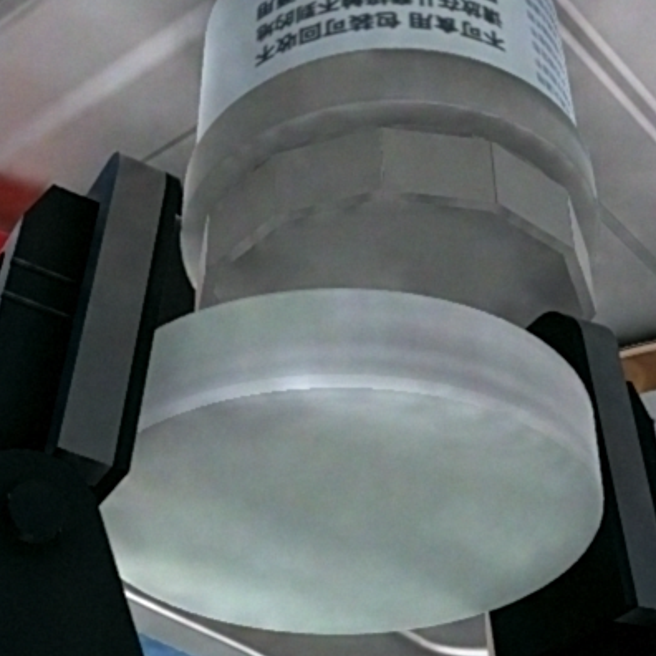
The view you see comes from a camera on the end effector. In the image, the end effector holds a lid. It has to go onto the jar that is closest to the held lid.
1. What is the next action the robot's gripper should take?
Shift the lid 6.3 mm to the right and 6.7 mm away from the viewer. Then push it straight on.
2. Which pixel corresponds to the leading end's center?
(337, 437)
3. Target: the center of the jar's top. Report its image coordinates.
(392, 324)
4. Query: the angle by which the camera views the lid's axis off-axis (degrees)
59°
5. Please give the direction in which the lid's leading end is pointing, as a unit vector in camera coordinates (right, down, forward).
[0.01, -0.82, 0.58]
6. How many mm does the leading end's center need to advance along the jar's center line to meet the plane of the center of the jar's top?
19.4 mm
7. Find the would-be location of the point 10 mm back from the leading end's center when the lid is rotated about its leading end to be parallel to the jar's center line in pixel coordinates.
(339, 522)
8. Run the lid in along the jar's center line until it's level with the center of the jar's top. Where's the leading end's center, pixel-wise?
(335, 290)
